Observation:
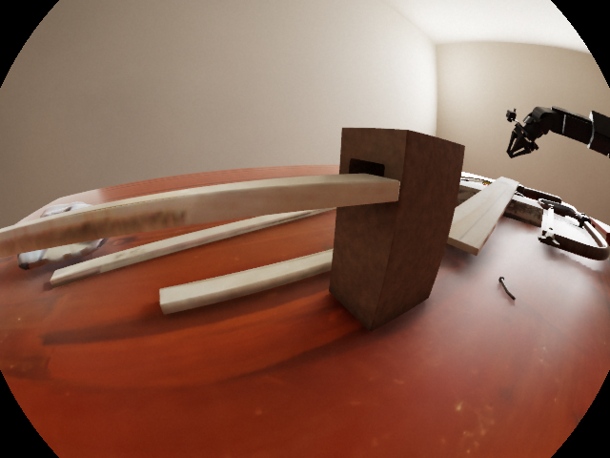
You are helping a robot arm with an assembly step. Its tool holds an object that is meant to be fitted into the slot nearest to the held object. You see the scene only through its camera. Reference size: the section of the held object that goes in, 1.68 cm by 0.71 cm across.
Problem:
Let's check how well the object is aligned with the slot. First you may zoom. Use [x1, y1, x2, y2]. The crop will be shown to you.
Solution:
[260, 80, 530, 350]
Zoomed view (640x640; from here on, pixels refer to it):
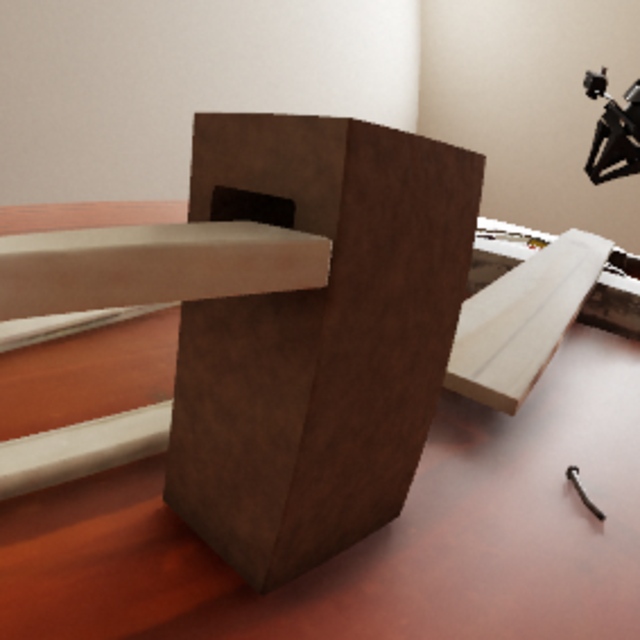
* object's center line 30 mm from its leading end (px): (82, 262)
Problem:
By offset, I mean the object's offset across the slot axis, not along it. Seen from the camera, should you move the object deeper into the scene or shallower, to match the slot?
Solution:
Deeper
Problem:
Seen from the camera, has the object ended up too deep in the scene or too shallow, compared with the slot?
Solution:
Too shallow
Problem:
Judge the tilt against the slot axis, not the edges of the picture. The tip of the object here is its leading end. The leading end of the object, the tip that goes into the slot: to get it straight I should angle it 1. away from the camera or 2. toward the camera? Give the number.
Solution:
1
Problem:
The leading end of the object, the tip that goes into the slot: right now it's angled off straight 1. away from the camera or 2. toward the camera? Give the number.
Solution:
2
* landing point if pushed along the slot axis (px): (290, 251)
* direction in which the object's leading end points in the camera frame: [0.91, -0.13, 0.40]
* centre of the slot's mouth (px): (248, 219)
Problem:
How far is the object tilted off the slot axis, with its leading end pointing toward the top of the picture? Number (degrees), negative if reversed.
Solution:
-0.7
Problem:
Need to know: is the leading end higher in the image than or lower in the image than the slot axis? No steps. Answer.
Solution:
lower
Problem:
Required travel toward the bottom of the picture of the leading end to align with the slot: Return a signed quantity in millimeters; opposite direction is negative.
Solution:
-5
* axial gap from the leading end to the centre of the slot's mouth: 0 mm
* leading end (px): (288, 251)
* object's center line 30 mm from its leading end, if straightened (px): (89, 266)
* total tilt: 3.5°
